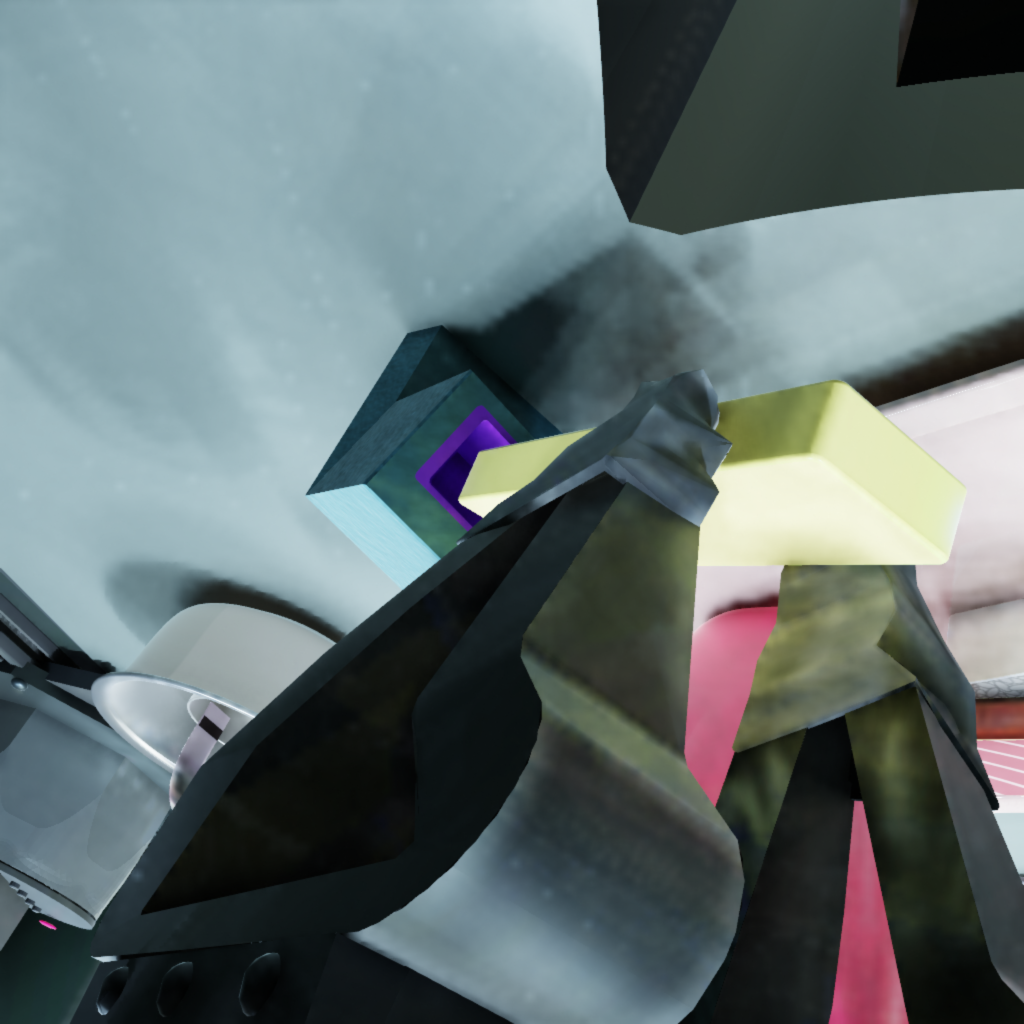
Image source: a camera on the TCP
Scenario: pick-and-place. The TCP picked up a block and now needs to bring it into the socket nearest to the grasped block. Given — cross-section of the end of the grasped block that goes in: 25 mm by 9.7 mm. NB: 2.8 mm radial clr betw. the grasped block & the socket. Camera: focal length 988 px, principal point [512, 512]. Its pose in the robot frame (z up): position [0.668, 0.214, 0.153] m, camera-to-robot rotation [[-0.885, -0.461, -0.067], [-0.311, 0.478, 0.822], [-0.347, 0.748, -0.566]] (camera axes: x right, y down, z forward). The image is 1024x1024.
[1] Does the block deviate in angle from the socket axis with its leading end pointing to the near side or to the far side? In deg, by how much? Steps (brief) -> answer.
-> Leading end at [521, 510]
50 mm back along its center line: [732, 490]
If it were straight, that would be at [688, 498]
The difference has a component of 47.7 px to the far side
At about 6.53 px/mm, that's 47.7 / 6.53 = 7.3 mm
Its rear end leans asin(7.3 / 50) = 8° that way, so its leading end points to the near side
Answer: 8° to the near side
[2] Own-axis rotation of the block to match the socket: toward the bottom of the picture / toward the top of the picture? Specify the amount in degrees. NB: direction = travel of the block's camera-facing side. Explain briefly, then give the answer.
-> Across its leading end, its midline runs from [511, 535] to [532, 485]
Matched to the socket, that would run from [505, 530] to [537, 490]
So it's rolled about 16° toward the bottom of the picture
Answer: 16° up
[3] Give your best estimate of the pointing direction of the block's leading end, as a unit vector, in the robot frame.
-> [0.39, 0.88, -0.25]
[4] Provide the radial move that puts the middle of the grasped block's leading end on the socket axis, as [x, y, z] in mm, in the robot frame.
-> [-0.2, 0.1, 0.0]
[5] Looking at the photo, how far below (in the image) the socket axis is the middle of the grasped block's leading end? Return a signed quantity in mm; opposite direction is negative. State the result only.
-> -0.1
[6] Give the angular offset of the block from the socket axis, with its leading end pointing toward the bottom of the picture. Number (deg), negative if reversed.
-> 1
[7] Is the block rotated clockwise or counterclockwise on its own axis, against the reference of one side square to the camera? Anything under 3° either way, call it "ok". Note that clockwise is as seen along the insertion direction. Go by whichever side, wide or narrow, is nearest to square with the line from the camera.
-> Clockwise
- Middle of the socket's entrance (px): [516, 511]
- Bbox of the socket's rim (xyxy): [427, 417, 599, 603]
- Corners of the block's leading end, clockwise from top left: [476, 449], [584, 519], [565, 567], [453, 501]
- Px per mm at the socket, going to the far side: 5.2
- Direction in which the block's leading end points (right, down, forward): [-0.54, 0.05, 0.84]
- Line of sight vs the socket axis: 24°
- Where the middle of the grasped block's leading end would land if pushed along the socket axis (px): [515, 510]
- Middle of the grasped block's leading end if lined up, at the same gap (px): [522, 511]
